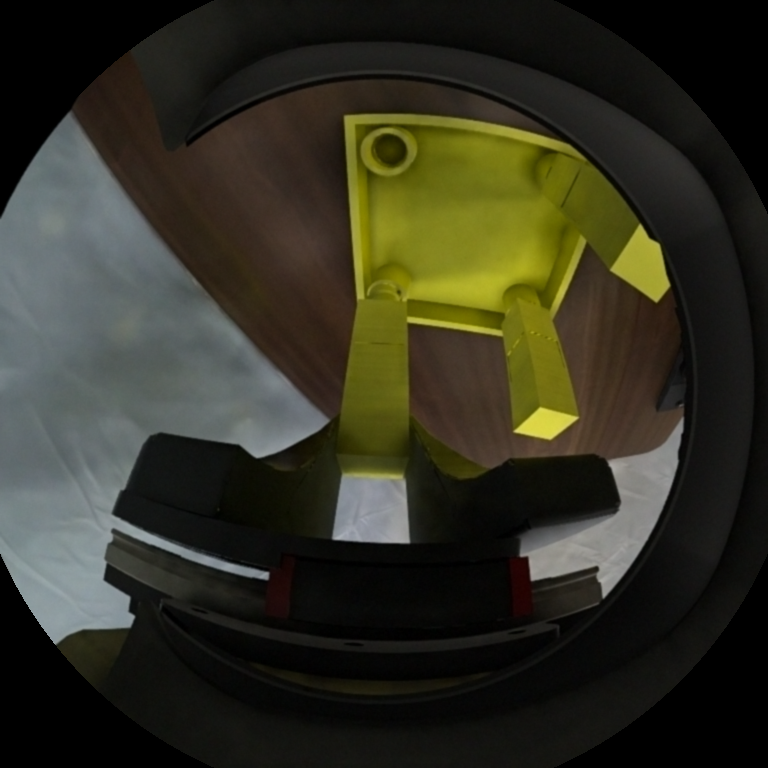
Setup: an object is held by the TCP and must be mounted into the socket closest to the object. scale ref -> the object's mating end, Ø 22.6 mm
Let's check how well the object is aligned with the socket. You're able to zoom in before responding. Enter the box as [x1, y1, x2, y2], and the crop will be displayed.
[300, 230, 480, 410]
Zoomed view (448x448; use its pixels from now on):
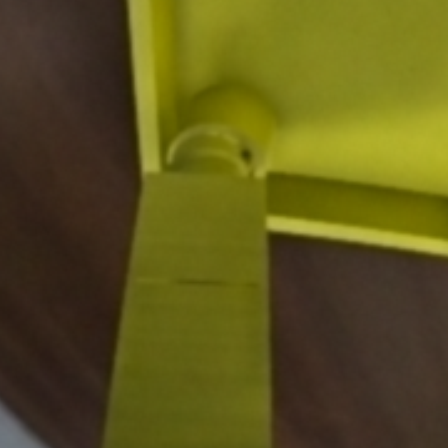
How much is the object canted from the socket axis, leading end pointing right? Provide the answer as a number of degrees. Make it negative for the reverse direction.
-8
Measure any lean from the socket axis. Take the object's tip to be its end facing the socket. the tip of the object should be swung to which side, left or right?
right
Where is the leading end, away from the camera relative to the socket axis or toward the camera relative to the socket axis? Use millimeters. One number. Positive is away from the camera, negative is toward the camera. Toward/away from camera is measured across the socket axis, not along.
-15.1
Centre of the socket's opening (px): (216, 165)
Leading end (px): (206, 161)
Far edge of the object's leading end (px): (198, 188)
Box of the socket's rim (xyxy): [178, 132, 255, 195]
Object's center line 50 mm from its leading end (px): (198, 288)
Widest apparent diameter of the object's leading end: 72 px
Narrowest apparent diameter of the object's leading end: 57 px
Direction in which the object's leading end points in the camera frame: [0.04, -0.81, 0.58]
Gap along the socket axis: 19.8 mm
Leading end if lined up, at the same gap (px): (205, 203)
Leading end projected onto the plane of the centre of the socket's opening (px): (218, 125)
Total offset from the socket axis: 15.4 mm
